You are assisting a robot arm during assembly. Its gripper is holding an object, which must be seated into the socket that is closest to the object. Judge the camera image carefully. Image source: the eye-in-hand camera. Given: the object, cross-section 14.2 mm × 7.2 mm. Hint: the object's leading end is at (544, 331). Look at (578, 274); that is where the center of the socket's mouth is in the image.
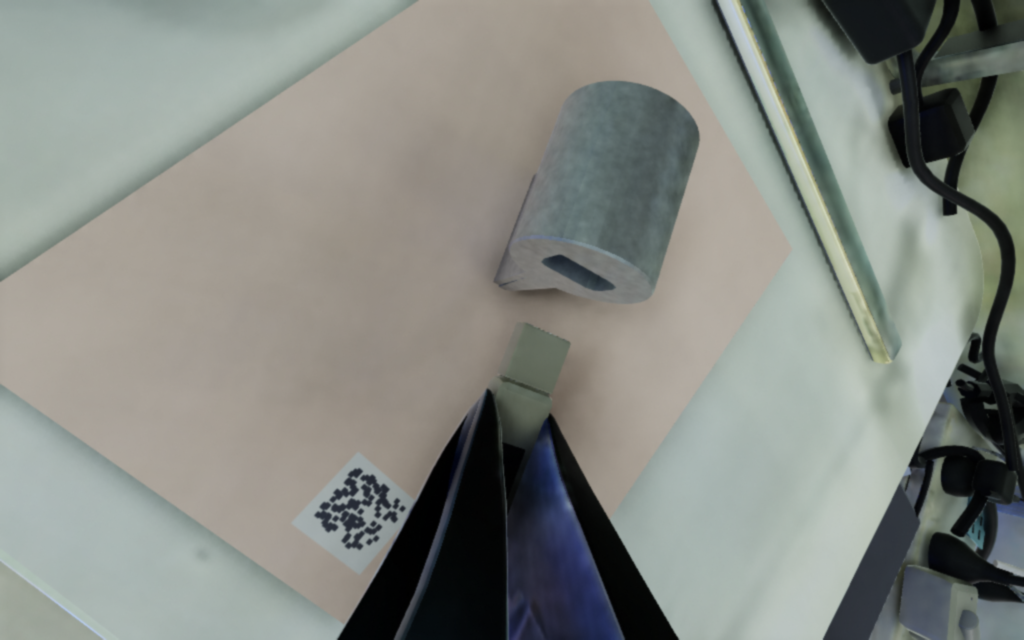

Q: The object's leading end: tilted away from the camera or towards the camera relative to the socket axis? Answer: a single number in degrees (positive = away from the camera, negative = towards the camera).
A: -5
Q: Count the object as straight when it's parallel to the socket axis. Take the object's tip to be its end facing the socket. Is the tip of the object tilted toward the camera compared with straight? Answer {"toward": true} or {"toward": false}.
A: {"toward": true}
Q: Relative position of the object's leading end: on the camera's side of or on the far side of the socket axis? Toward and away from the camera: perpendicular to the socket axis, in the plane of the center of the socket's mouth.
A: Camera's side
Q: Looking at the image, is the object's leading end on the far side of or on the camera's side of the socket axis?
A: Camera's side
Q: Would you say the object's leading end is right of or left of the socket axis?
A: Left
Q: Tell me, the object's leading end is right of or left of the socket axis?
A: Left
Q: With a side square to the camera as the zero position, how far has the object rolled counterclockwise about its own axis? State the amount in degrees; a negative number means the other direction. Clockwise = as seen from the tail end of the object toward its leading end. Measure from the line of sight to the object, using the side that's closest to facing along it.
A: -27
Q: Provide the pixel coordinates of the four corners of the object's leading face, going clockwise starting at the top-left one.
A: (516, 320), (525, 321), (572, 342), (561, 340)
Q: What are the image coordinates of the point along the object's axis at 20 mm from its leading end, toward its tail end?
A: (510, 420)
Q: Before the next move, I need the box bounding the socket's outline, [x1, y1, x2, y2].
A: [541, 254, 616, 291]
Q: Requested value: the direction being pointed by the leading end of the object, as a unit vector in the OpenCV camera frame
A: [0.36, -0.93, 0.10]
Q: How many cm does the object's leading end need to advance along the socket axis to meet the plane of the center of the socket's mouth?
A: 1.56 cm
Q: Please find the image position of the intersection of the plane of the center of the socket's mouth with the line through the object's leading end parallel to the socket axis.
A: (567, 265)
